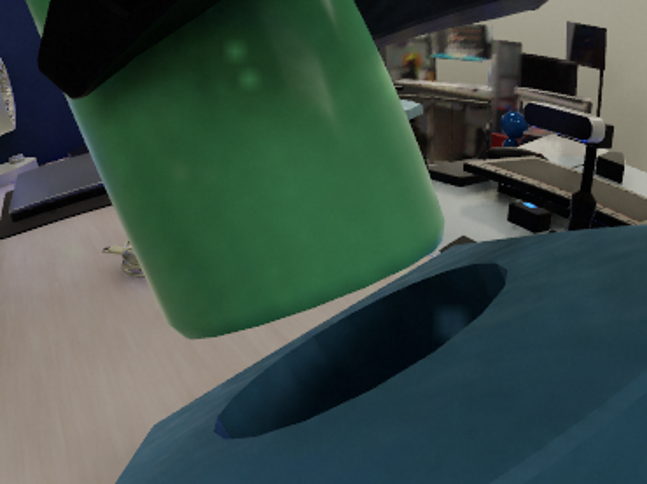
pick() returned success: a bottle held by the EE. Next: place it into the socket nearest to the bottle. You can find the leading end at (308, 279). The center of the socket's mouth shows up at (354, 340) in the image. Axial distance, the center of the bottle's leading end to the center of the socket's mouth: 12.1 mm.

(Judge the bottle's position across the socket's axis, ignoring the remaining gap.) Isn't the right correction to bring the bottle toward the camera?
Yes

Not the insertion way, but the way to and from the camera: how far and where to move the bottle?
3 mm closer to the camera

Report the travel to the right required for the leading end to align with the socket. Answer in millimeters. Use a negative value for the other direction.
+1

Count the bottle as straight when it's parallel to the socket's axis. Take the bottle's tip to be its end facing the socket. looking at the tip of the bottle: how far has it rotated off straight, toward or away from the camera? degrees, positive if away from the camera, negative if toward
+6°

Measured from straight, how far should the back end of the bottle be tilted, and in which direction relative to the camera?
6°, away from the camera

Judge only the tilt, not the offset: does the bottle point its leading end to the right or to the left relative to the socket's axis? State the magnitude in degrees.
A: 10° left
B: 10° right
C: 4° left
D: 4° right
A

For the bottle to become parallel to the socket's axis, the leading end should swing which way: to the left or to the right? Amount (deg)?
10° right
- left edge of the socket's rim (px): (215, 419)
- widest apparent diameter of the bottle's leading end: 286 px
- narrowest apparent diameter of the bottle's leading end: 46 px
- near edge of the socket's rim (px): (381, 384)
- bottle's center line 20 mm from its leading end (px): (262, 165)
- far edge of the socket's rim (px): (341, 319)
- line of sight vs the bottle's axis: 81°
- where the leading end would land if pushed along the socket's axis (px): (345, 342)
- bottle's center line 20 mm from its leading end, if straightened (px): (243, 176)
